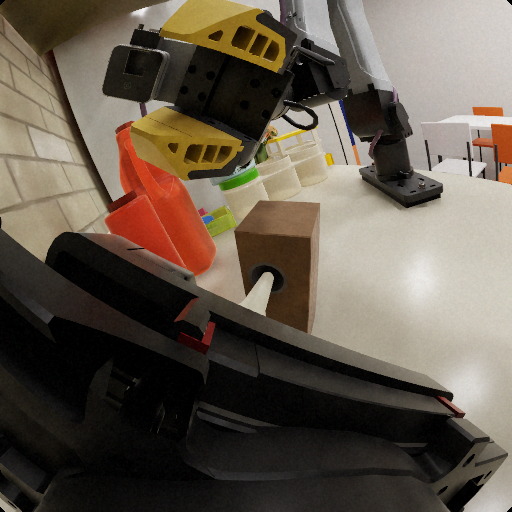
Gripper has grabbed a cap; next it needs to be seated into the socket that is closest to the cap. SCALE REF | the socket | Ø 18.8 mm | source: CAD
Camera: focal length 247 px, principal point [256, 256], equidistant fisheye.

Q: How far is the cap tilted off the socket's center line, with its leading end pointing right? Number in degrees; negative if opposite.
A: 0
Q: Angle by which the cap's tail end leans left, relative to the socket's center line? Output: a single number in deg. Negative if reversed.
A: 0
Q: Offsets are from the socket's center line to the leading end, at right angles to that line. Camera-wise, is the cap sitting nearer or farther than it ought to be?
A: nearer
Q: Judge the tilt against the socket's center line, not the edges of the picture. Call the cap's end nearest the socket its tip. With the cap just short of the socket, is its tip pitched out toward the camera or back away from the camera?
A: Out toward the camera
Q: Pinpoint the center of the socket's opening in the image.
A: [267, 279]
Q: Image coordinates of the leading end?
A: [269, 273]
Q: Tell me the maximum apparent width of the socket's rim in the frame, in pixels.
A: 34 px
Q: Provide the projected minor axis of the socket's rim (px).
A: 24 px
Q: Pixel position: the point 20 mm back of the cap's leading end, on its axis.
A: [255, 303]
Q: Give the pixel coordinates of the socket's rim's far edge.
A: [262, 289]
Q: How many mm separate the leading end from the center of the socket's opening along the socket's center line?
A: 0.7 mm
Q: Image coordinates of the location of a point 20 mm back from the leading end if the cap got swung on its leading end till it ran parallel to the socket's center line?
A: [258, 298]
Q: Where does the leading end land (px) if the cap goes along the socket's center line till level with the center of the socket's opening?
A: [269, 273]
